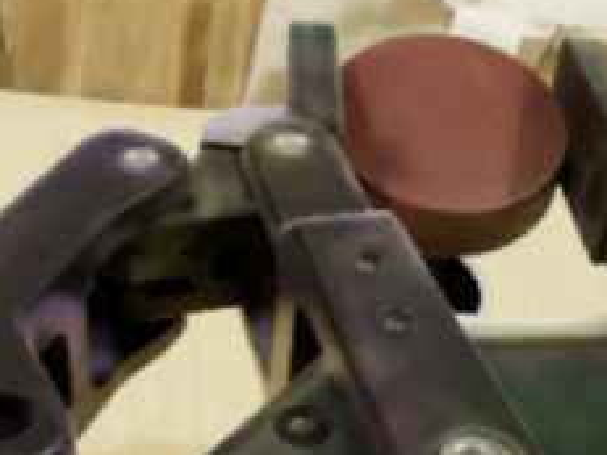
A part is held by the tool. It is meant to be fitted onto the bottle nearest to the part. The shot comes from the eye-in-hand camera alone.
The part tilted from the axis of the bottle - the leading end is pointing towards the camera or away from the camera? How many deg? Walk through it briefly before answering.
Leading end at (437, 158)
10 mm back along its center line: (447, 118)
If it were straight, that would be at (449, 109)
The difference has a component of 7.6 px towards the camera
At about 3.22 px/mm, that's 7.6 / 3.22 = 2.4 mm
Its rear end leans asin(2.4 / 10) = 14° that way, so its leading end points away from the camera
So: Away, 14°
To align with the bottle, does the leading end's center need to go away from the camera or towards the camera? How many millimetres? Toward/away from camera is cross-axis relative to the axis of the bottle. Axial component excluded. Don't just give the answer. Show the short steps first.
Leading end at (437, 158), bottle at (404, 283)
Gap along the axis ≈ 36.2 mm
Pushed straight on, it lands at (395, 308)
Its miss has a component of 27.0 px towards the camera
Scale that way ≈ 3.46 px/mm
Offset = 27.0 / 3.46 = 7.8 mm
So: Away, 7.8 mm
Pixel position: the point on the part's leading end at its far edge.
(458, 76)
